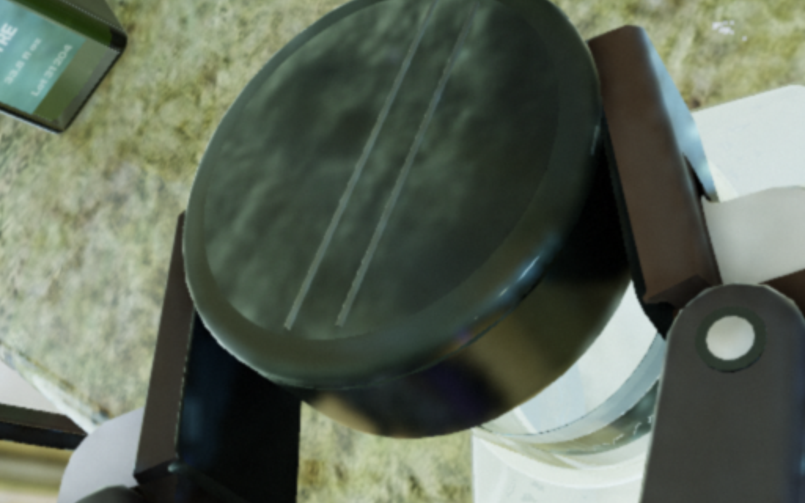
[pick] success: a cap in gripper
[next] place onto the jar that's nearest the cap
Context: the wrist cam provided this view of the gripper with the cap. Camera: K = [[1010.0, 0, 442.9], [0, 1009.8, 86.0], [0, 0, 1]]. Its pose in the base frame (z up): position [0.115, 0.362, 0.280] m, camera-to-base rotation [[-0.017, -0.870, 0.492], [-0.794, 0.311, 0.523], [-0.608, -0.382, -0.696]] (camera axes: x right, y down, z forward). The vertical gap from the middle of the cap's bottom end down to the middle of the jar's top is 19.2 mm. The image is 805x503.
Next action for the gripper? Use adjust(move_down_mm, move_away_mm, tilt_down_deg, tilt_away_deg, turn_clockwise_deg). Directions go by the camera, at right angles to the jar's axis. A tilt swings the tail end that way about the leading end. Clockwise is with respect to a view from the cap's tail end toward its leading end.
adjust(0.1, 0.2, 14, 4, 0)
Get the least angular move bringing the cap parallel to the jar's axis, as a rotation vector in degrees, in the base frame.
[-10, -9, 0]
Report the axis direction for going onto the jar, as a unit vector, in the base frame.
[0.00, 0.00, -1.00]
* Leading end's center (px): (445, 227)
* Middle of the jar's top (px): (526, 266)
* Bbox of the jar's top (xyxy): [395, 107, 684, 445]
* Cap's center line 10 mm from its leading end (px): (409, 188)
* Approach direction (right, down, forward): [0.61, 0.38, 0.70]
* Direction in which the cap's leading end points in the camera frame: [0.45, 0.57, 0.69]
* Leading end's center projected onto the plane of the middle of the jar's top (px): (527, 265)
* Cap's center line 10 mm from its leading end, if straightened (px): (395, 203)
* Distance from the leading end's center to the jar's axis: 0.2 mm
